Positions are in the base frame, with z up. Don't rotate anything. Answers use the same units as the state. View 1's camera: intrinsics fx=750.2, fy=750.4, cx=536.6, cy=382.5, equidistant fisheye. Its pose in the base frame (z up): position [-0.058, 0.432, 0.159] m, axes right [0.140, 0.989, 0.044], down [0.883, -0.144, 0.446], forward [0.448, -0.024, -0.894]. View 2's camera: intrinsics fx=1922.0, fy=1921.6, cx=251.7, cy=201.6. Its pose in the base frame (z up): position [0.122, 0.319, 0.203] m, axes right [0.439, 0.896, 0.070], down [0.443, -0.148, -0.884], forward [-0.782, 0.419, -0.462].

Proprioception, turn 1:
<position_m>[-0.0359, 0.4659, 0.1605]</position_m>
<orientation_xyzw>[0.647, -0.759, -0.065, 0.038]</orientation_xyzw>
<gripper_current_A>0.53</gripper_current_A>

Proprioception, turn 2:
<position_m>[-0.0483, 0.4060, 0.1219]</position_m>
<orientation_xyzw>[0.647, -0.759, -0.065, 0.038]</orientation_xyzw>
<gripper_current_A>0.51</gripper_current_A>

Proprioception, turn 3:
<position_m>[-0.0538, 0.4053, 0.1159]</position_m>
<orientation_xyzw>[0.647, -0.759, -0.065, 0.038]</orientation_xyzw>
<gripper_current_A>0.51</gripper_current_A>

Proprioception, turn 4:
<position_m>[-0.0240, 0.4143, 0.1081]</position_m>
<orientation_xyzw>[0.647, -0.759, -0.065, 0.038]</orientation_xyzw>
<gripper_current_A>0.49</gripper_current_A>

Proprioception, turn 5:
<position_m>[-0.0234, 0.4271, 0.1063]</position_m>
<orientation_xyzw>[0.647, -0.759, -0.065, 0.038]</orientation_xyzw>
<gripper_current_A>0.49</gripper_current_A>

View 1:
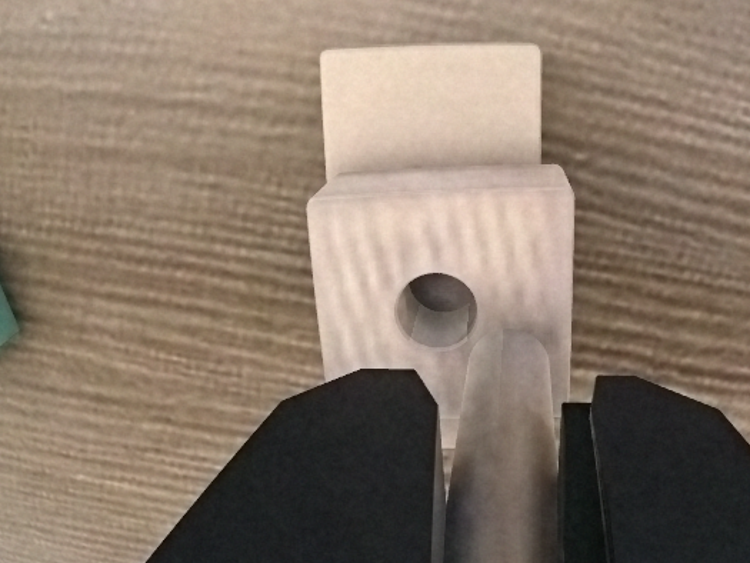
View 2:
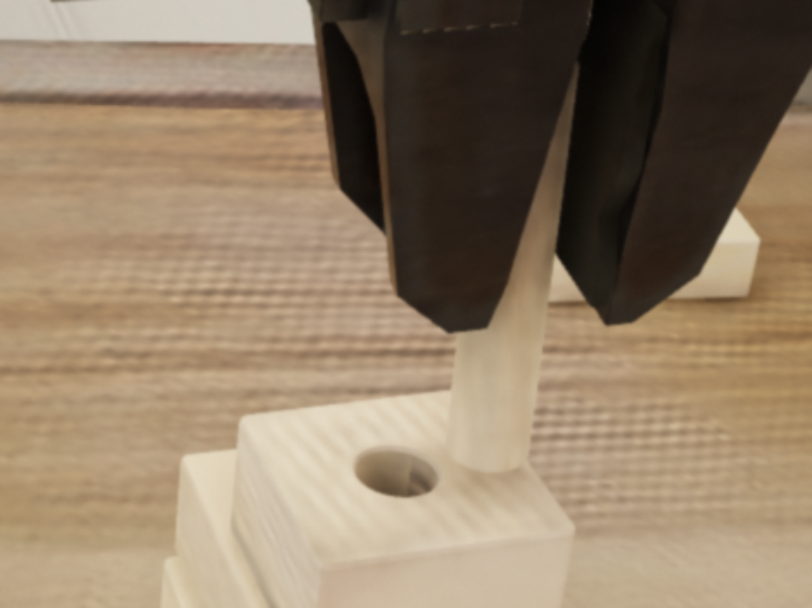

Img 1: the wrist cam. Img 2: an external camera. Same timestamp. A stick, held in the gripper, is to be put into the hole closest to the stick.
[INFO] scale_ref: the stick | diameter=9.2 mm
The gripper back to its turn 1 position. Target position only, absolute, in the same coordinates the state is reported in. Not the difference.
[-0.0359, 0.4659, 0.1605]
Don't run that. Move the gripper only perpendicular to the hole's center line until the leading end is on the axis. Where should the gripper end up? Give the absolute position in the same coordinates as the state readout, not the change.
[-0.0292, 0.4195, 0.1063]
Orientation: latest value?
[0.647, -0.759, -0.065, 0.038]
